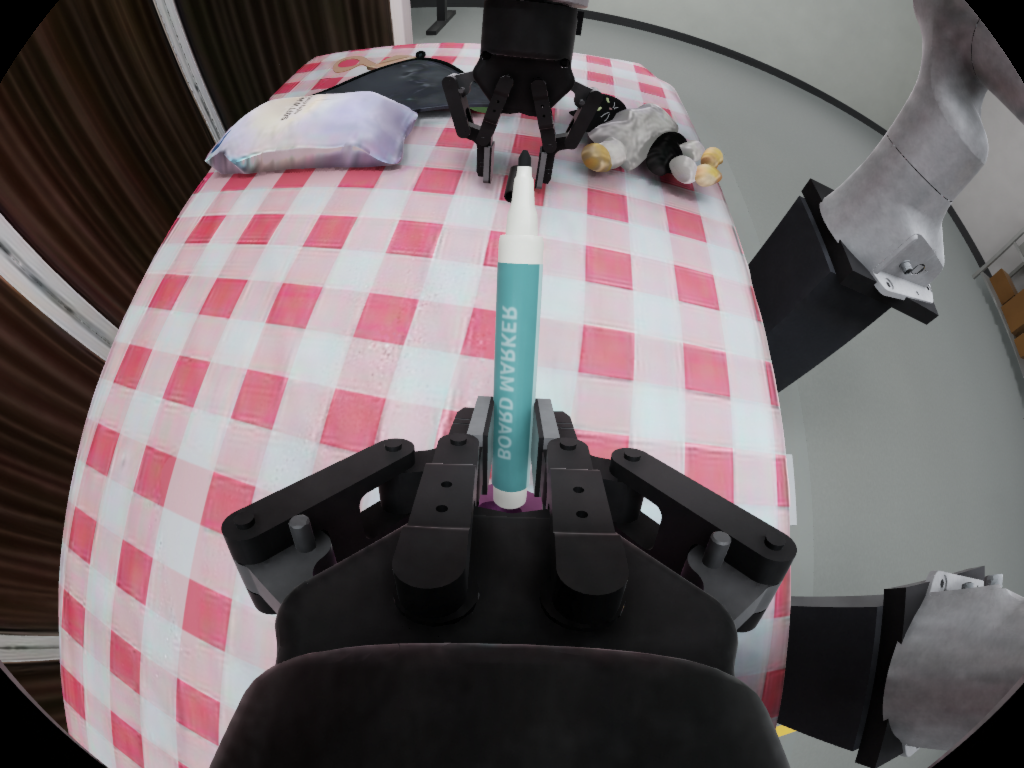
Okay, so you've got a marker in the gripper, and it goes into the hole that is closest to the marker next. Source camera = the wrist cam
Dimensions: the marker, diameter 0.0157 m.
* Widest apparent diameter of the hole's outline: 44 px
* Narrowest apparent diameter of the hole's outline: 17 px
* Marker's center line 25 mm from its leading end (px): [512, 449]
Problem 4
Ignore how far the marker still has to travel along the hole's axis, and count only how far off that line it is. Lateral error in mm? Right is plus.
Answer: 3.4 mm
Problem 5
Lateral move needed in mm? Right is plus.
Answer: -3.4 mm
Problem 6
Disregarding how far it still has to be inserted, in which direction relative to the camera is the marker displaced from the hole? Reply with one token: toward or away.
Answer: away
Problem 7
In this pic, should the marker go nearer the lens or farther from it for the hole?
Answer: Nearer
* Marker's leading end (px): [509, 500]
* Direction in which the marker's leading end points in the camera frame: [-0.04, 0.94, 0.33]
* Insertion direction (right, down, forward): [-0.12, 0.99, 0.09]
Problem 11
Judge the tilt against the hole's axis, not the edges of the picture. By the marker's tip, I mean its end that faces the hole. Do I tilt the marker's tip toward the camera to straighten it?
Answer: Yes.
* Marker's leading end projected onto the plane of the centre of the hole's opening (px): [508, 508]
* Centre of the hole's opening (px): [500, 509]
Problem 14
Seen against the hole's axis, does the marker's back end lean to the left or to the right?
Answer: Left
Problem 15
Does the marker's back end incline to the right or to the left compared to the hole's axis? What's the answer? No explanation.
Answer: Left
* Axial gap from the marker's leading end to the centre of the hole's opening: 3.4 mm
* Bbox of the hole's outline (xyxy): [478, 501, 522, 518]
